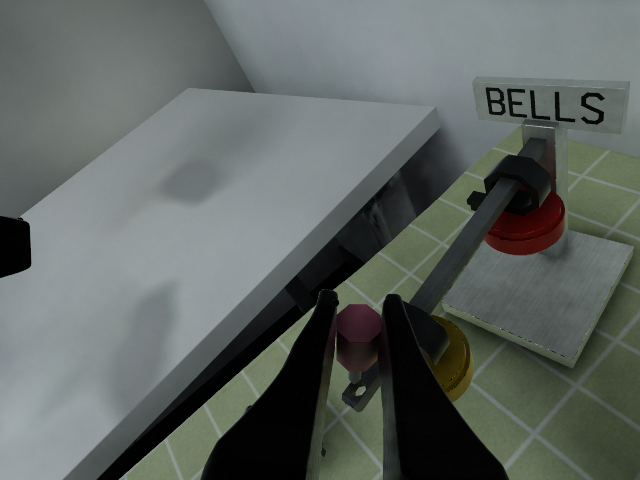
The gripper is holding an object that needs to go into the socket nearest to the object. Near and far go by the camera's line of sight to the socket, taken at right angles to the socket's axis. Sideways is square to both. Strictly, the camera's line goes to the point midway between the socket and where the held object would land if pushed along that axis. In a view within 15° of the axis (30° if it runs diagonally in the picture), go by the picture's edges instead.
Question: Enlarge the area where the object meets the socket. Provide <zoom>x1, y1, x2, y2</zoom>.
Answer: <zoom>280, 340, 380, 440</zoom>
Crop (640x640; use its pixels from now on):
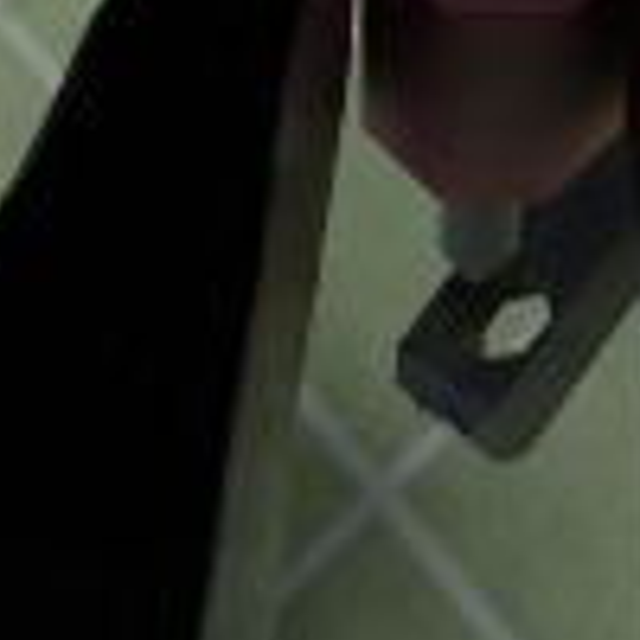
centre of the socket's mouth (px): [498, 304]
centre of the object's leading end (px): [474, 266]
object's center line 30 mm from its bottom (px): [491, 49]
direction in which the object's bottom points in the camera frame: [0.03, 0.66, 0.75]
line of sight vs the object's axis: 23°
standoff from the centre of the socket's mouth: 4.6 mm
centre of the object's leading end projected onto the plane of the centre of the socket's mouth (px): [497, 295]
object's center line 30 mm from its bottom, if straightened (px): [303, 48]

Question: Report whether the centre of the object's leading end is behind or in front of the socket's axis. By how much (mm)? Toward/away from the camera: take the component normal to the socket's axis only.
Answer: behind, 0.5 mm

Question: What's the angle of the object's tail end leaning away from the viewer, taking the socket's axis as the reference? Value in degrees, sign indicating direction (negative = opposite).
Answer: -14

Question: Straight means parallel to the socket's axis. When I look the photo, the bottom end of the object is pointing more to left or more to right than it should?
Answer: left

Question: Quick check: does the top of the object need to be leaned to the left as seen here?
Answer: Yes.
